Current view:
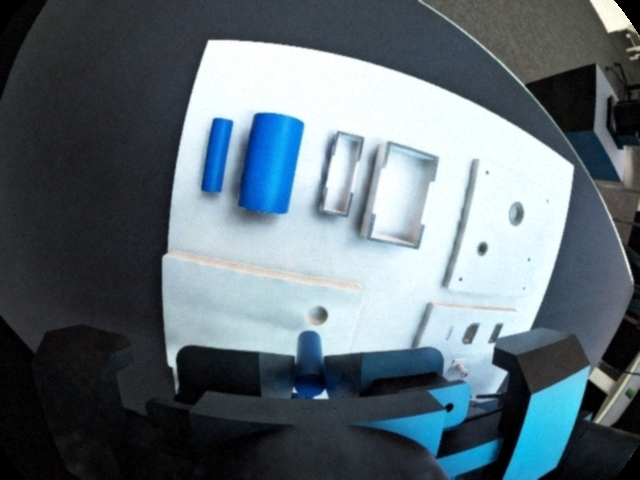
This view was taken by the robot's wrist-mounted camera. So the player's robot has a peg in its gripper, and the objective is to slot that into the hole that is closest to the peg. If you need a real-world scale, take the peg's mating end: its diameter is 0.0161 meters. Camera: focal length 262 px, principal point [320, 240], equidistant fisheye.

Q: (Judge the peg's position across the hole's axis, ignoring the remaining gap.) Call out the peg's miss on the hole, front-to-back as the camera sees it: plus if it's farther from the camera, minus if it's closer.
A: +7.6 mm
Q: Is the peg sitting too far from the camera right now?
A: Yes
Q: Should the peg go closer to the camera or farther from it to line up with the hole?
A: Closer
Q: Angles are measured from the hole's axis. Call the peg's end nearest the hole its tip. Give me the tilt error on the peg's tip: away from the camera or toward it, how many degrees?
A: Away from the camera, 5°
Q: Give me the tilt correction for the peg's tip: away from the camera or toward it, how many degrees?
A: Toward the camera, 5°
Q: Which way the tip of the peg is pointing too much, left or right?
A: It points too much to the right.
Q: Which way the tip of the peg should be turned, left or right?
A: It should be turned to the left.
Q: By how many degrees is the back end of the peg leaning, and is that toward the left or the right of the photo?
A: 2°, toward the left.
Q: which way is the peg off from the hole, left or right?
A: left
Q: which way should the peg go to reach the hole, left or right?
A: right
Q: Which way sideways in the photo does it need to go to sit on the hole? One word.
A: right
